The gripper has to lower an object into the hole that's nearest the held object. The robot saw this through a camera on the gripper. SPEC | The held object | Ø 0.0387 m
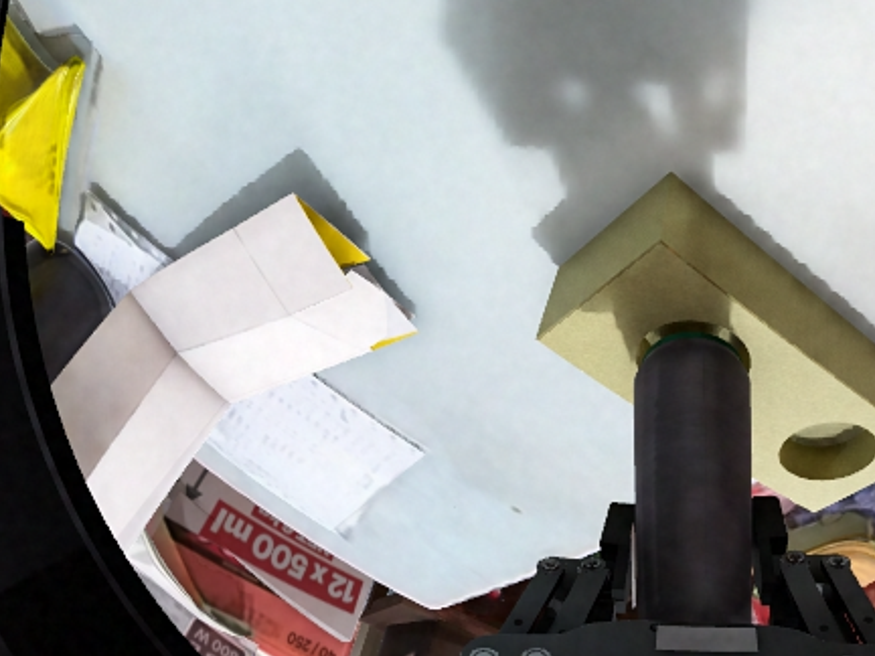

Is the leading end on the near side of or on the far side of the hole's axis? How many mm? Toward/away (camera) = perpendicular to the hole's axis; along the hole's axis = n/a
far side, 0.7 mm

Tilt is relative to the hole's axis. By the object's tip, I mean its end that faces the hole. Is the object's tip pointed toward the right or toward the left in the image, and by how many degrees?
Toward the left, 3°

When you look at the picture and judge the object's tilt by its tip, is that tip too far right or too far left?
The tip is too far left.

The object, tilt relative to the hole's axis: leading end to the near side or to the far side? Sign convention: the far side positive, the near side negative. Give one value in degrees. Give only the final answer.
+4

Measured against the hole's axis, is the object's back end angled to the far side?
no
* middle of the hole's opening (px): (693, 362)
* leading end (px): (692, 369)
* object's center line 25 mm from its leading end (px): (692, 423)
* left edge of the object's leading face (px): (641, 367)
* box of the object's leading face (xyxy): [641, 332, 742, 404]
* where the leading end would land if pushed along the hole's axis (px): (692, 363)
